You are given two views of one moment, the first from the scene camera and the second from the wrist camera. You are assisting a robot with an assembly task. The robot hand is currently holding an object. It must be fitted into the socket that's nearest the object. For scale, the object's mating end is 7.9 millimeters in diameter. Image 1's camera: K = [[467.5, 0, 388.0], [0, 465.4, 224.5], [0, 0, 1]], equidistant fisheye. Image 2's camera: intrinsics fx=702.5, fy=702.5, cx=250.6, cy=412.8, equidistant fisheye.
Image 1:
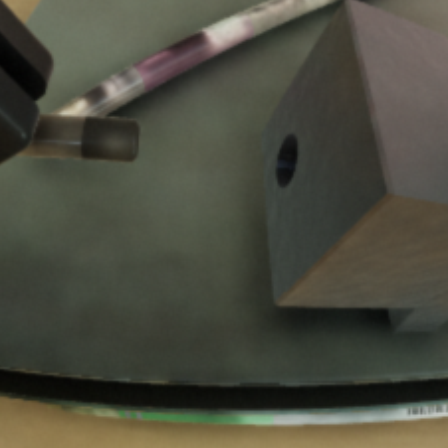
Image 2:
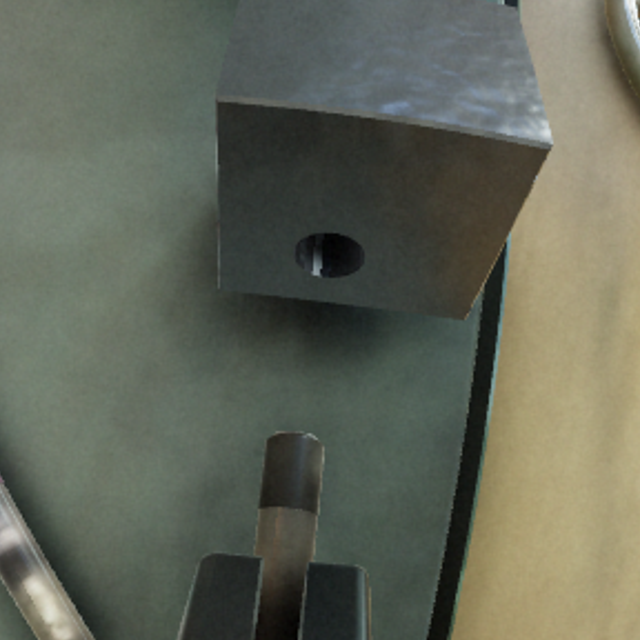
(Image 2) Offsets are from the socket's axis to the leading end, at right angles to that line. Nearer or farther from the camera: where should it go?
nearer

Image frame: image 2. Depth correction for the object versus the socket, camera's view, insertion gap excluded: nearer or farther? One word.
nearer

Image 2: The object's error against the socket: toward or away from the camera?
Away

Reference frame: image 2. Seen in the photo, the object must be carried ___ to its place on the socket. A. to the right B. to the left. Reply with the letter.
A

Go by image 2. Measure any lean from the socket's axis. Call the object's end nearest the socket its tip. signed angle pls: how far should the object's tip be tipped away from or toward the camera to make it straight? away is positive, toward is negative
+6.8°

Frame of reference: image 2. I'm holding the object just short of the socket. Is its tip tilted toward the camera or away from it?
Toward the camera.
